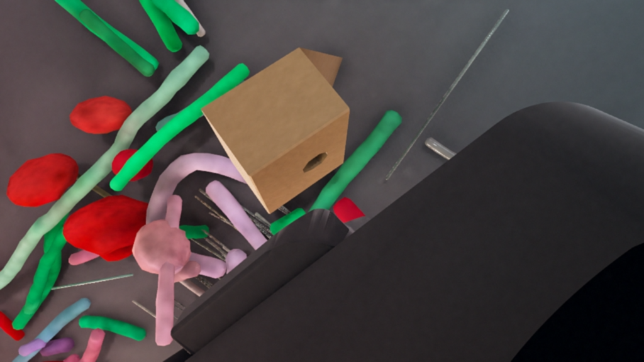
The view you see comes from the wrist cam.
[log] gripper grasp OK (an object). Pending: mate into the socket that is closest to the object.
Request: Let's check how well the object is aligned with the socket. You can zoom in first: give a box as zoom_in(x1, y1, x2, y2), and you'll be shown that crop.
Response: zoom_in(280, 140, 380, 240)
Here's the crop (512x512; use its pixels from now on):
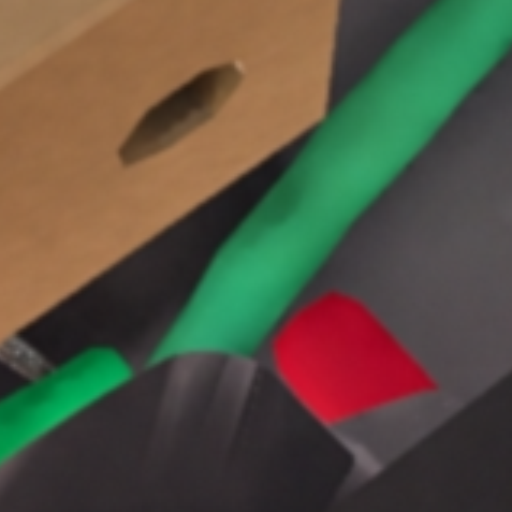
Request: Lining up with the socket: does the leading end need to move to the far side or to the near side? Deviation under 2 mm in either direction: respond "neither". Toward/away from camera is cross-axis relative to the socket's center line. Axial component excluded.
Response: Far side
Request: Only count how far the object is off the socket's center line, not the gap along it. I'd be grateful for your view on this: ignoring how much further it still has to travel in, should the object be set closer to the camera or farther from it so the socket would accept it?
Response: farther
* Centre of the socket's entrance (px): [181, 114]
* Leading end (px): [298, 312]
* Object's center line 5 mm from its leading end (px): [354, 383]
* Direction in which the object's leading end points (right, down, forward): [-0.61, -0.77, 0.21]
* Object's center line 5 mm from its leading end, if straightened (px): [353, 384]
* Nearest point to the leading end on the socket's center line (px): [329, 306]
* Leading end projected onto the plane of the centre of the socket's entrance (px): [145, 113]
